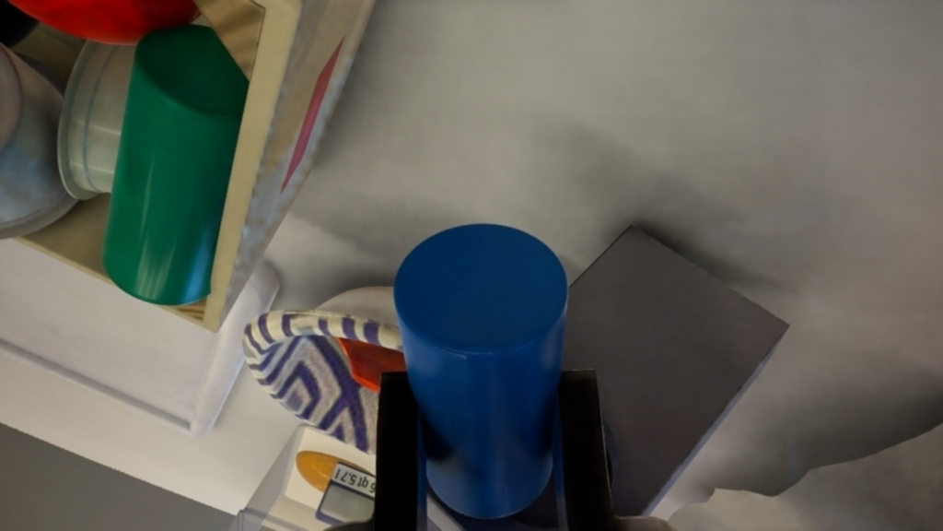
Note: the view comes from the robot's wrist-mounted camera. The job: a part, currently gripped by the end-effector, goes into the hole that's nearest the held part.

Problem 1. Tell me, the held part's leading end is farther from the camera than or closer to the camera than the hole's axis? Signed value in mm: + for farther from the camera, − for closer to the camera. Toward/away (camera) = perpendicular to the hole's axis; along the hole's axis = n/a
-3.0
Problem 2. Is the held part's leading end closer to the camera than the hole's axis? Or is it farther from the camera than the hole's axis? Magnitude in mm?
Closer, 3.0 mm
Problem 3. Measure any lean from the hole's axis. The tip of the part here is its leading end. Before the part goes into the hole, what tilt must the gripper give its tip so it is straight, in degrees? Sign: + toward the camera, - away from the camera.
-9°
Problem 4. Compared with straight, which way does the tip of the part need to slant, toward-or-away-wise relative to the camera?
Away from the camera
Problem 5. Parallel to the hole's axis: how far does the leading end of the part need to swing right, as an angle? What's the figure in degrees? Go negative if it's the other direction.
1
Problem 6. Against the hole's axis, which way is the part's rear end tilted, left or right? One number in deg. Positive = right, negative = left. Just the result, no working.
1
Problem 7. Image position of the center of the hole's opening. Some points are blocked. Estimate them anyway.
(545, 453)
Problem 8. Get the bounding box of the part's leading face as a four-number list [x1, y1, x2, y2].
[424, 403, 552, 519]
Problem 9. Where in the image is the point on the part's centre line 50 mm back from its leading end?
(482, 319)
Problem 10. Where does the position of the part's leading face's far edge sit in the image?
(489, 402)
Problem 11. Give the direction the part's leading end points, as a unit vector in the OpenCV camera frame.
[0.04, 0.69, 0.73]
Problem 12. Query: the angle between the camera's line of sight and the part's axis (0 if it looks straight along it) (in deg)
28 deg
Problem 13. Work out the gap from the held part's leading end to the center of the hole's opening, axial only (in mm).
5.7 mm
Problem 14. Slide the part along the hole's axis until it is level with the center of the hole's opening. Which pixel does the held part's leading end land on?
(489, 466)
